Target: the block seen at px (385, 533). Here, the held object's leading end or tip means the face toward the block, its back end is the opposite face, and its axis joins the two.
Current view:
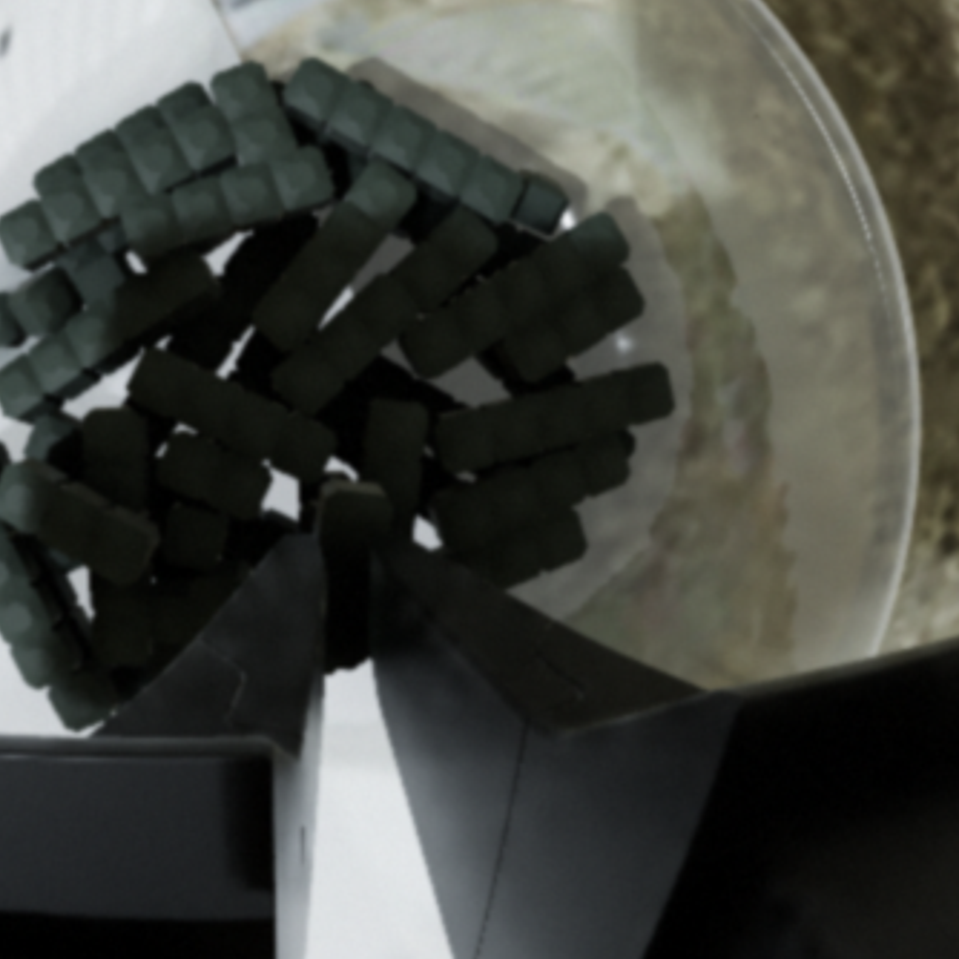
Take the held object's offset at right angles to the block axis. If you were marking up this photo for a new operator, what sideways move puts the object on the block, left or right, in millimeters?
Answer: Right, 7.3 mm
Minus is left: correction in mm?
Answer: 7.3 mm
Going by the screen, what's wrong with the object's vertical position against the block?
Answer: It's low
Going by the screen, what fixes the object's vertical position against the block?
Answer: Bring it higher
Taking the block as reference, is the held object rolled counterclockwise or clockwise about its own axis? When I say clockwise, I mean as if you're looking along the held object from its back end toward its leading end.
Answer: clockwise
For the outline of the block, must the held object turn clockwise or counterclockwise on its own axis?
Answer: counterclockwise
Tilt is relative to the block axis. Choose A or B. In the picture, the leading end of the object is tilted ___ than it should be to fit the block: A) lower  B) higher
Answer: B
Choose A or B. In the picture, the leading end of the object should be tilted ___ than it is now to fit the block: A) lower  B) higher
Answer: A
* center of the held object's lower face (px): [339, 567]
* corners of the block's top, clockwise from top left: [371, 397], [431, 404], [397, 662], [338, 657]
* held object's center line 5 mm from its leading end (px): [344, 579]
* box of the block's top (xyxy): [338, 397, 431, 662]
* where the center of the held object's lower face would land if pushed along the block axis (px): [333, 551]
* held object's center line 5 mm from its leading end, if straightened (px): [342, 575]
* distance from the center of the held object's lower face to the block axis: 7.7 mm
